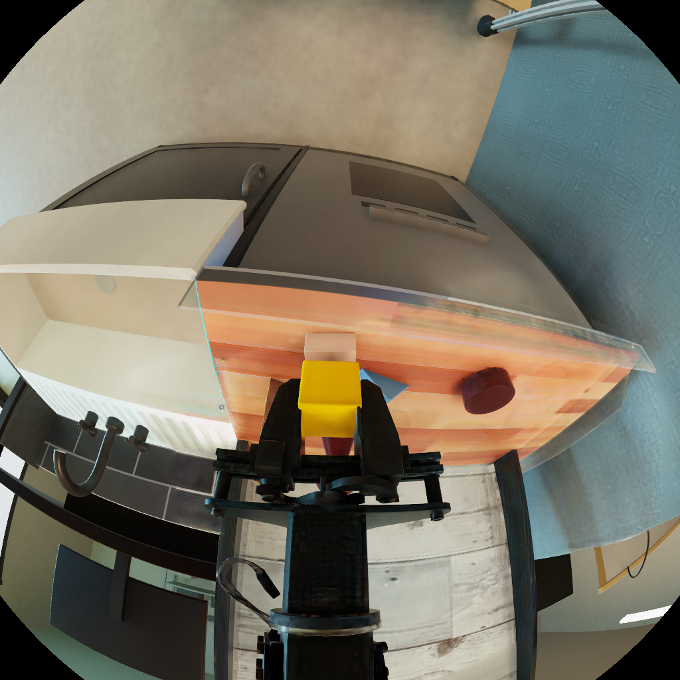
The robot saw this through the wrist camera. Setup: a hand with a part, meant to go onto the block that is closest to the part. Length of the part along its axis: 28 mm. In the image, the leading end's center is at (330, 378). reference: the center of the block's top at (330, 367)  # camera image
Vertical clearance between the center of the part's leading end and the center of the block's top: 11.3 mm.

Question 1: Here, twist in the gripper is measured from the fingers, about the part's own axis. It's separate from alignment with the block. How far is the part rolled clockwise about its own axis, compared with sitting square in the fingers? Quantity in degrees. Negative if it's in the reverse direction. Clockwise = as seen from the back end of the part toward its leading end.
2

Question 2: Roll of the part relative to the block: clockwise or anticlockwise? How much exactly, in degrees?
3 degrees clockwise

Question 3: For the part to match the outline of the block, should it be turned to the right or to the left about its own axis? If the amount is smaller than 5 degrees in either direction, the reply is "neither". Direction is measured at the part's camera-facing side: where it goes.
neither

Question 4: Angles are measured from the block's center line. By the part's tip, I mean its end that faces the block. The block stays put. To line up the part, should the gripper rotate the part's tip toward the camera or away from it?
Rotate the tip 6° toward the camera.

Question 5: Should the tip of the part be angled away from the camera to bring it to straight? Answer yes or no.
no

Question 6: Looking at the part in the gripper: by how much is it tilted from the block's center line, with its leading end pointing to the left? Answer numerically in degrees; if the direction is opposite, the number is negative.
0

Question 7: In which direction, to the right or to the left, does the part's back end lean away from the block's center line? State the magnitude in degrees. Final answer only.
0 degrees

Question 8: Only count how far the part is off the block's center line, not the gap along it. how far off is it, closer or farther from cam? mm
closer, 4.9 mm

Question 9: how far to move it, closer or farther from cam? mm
farther, 4.9 mm
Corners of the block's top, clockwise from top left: (303, 351), (356, 351), (354, 382), (307, 381)
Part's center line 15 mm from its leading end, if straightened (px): (329, 402)
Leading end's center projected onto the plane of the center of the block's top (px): (331, 362)
